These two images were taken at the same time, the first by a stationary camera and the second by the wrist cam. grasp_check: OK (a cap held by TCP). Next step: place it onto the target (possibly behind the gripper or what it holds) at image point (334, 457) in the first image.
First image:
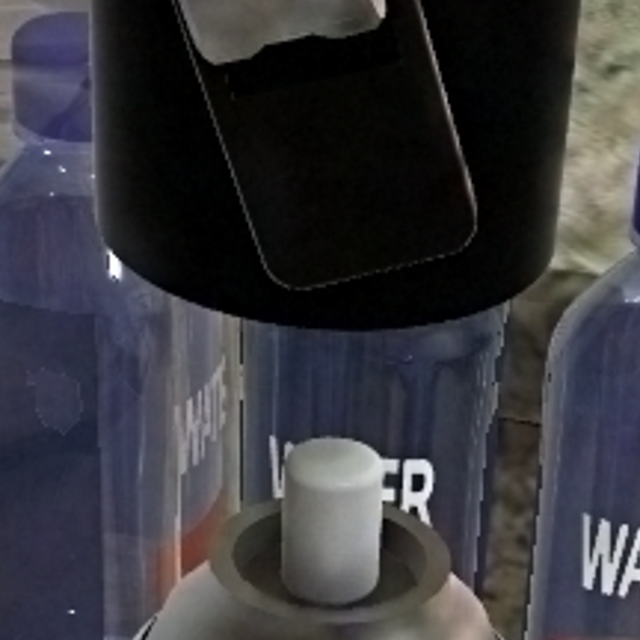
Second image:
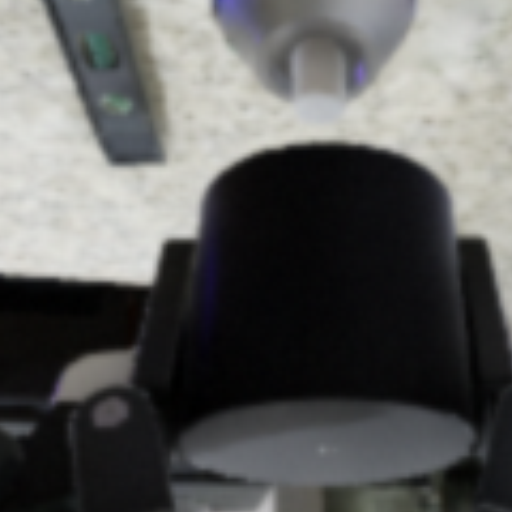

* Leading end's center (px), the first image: x=328, y=220
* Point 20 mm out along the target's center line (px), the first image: x=340, y=306
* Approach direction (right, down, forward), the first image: [-0.11, 0.80, 0.58]
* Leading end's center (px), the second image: x=327, y=218
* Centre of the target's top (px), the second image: x=319, y=111
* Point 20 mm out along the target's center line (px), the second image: x=322, y=183
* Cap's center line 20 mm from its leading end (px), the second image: x=328, y=307
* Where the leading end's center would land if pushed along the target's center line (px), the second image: x=322, y=106
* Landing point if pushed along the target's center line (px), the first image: x=320, y=453

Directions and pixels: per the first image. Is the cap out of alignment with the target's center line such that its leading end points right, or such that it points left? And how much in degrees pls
0°

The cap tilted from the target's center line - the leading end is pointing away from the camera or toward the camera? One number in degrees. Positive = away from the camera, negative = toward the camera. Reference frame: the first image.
2

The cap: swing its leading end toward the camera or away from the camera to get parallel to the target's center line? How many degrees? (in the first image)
2° toward

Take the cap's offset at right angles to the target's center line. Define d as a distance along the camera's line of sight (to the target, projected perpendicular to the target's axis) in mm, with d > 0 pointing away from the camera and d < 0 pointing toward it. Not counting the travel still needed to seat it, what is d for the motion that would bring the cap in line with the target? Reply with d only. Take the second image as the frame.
1.7

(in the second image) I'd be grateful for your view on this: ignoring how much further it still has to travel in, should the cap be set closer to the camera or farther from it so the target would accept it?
farther
